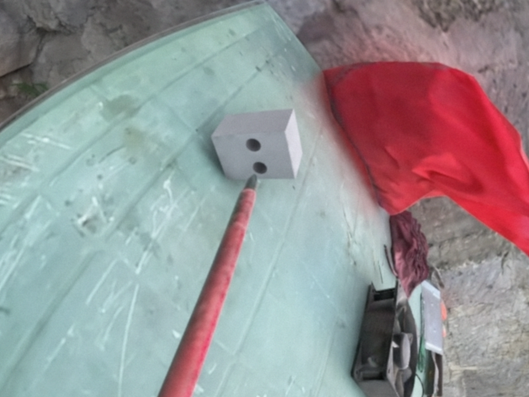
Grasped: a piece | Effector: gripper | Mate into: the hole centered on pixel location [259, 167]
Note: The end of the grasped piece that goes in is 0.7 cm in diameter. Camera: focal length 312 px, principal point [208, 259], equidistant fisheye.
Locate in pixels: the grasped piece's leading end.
[254, 176]

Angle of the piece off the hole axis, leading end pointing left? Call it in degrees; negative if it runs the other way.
2

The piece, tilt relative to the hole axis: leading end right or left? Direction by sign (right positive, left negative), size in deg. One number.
-2

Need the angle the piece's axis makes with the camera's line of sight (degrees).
27°

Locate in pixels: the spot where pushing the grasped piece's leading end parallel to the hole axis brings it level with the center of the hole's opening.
[262, 157]

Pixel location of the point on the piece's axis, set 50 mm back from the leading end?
[236, 227]

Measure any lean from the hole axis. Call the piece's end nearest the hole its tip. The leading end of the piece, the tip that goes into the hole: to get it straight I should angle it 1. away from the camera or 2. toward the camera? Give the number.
2

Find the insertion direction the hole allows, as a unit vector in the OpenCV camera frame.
[0.36, -0.78, 0.52]

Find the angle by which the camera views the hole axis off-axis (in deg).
40°

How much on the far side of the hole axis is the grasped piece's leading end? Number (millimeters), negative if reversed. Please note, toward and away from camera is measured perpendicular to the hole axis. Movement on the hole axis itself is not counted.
-8

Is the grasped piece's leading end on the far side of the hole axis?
No

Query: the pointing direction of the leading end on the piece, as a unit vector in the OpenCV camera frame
[0.27, -0.65, 0.72]
